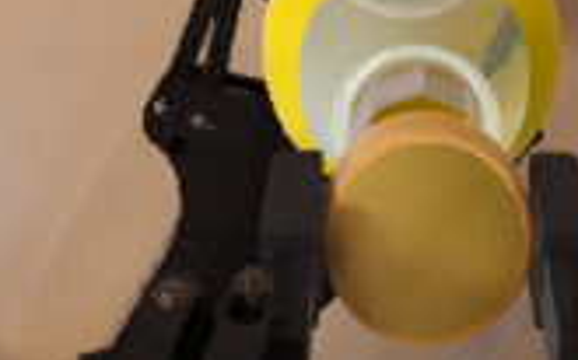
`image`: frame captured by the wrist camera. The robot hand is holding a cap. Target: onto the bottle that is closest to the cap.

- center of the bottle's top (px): [418, 156]
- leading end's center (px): [424, 212]
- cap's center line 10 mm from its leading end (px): [426, 228]
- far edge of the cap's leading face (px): [431, 316]
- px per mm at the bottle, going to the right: 5.6
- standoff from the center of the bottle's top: 27.9 mm
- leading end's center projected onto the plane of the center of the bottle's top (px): [419, 142]
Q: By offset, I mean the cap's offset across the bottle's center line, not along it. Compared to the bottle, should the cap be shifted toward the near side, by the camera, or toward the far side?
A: Toward the far side, 2.7 mm.
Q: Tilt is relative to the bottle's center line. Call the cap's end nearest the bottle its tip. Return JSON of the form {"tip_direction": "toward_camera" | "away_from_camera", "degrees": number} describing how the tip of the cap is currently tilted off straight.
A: {"tip_direction": "away_from_camera", "degrees": 12}
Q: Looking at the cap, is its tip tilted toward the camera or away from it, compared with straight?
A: away
